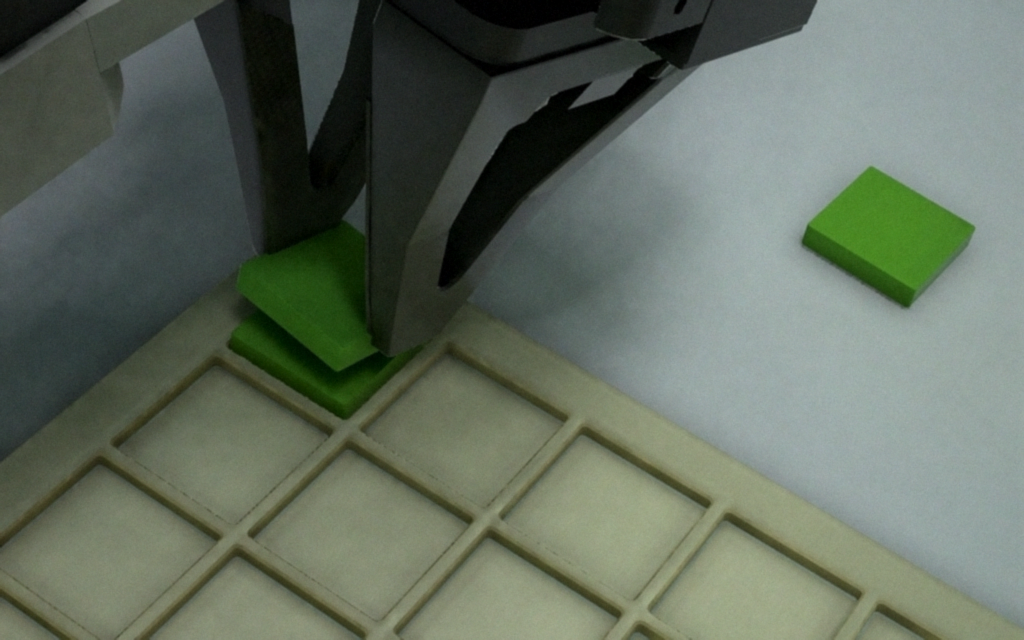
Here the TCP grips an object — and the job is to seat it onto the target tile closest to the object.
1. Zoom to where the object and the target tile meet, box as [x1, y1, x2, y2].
[210, 170, 570, 530]
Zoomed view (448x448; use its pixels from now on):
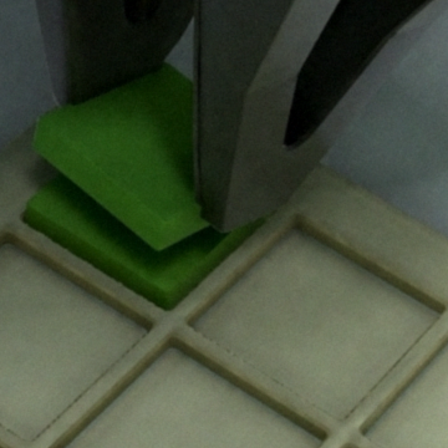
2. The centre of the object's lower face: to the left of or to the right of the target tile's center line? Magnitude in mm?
Right, 0.5 mm
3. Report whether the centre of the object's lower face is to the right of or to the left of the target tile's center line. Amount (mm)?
Right, 0.5 mm
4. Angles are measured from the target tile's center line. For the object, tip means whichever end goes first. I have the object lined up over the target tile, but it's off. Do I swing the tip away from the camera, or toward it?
Away from the camera.
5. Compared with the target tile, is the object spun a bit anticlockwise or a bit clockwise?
clockwise
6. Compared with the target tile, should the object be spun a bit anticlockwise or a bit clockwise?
anticlockwise
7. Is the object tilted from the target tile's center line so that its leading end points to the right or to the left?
Left
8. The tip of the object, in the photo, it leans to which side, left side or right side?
left
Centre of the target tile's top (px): [152, 195]
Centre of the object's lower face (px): [158, 167]
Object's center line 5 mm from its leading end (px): [165, 139]
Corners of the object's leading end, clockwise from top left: [30, 147], [158, 89], [283, 187], [157, 253]
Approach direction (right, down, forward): [-0.13, 0.68, 0.72]
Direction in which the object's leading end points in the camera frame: [-0.26, 0.75, 0.61]
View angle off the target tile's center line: 42.6°
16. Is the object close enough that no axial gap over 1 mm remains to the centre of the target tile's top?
No
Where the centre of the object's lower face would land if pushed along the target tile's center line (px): [155, 198]
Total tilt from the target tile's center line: 10.8°
